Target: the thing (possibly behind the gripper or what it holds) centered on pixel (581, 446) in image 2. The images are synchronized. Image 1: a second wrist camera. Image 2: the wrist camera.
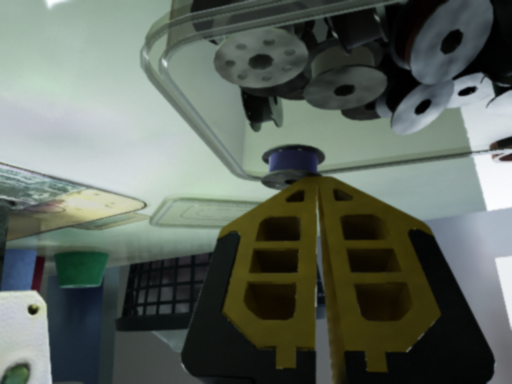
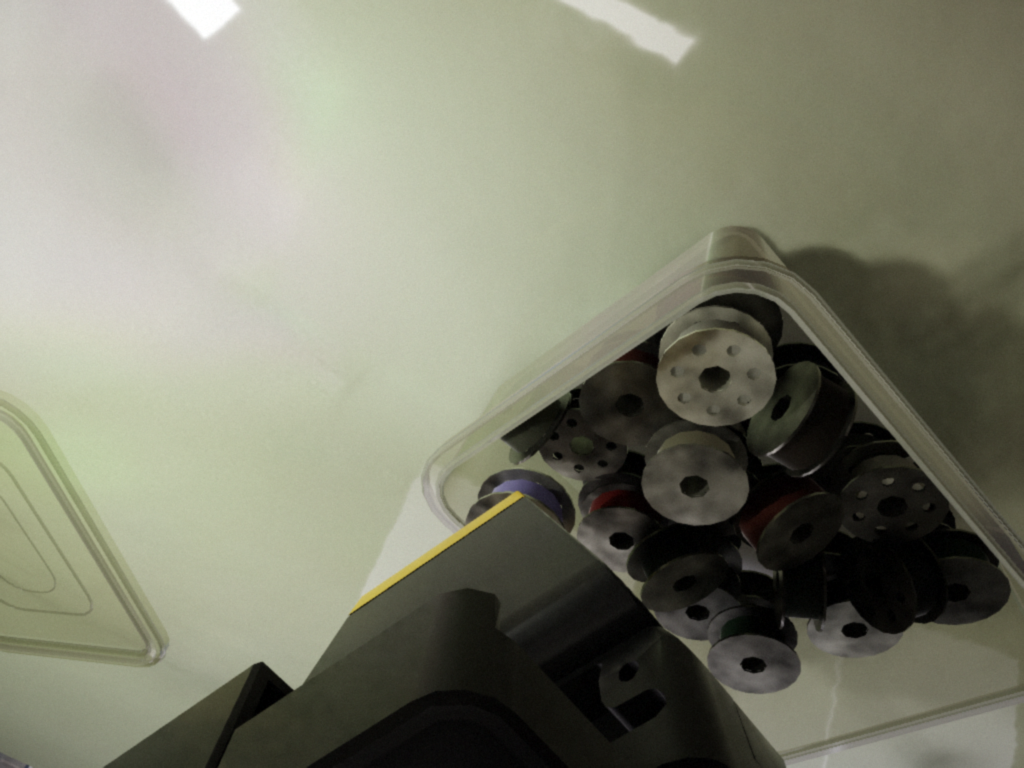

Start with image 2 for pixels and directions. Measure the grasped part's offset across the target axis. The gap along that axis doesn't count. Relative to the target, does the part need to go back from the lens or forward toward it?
Forward toward the lens, 1 mm.
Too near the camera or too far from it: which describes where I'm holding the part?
Too far from it.
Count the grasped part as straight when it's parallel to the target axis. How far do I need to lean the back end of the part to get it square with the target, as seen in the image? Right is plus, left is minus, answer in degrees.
4°
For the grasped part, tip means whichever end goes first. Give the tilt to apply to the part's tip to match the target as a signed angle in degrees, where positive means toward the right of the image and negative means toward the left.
-4°
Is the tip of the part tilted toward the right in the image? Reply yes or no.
yes
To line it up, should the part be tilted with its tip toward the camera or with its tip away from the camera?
Tilt it 4° with its tip toward the camera.
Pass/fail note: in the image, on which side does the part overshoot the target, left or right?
Left
